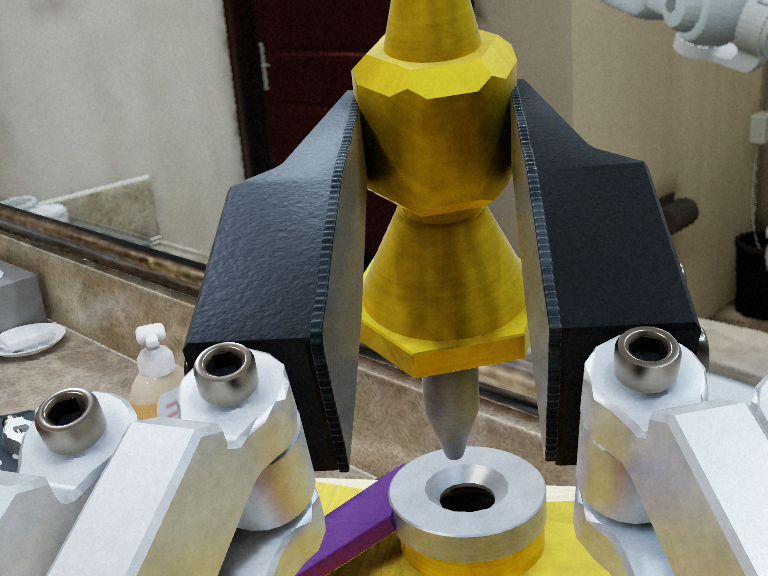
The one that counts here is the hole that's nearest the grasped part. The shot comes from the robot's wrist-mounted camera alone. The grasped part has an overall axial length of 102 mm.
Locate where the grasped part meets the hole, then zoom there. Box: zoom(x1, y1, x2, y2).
zoom(340, 270, 630, 560)
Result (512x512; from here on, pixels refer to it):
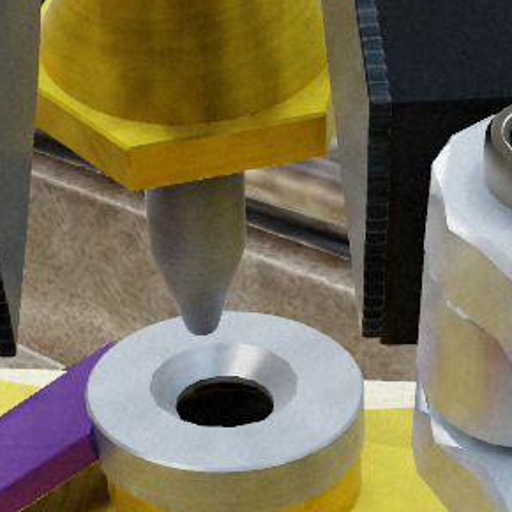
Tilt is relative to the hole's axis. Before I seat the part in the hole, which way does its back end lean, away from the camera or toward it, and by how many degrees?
Toward the camera, by 14.2 degrees.
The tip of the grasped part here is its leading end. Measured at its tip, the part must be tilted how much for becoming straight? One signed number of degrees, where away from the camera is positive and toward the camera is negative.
-14.2°
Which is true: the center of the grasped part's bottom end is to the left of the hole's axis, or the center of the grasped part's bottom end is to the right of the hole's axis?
Left
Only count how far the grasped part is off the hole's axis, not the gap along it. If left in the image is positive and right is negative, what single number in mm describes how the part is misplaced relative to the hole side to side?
+1.9 mm
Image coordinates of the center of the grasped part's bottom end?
(201, 323)
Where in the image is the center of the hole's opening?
(223, 383)
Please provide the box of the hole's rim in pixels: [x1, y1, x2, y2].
[156, 346, 291, 423]
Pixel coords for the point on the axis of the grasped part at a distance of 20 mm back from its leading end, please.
(194, 180)
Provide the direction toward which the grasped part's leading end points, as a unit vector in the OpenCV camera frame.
[0.08, 0.81, 0.57]
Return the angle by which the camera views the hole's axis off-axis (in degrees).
56.1°
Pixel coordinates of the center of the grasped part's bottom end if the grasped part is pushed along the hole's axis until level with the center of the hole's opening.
(205, 383)
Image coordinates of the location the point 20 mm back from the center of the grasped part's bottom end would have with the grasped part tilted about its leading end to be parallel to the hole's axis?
(191, 153)
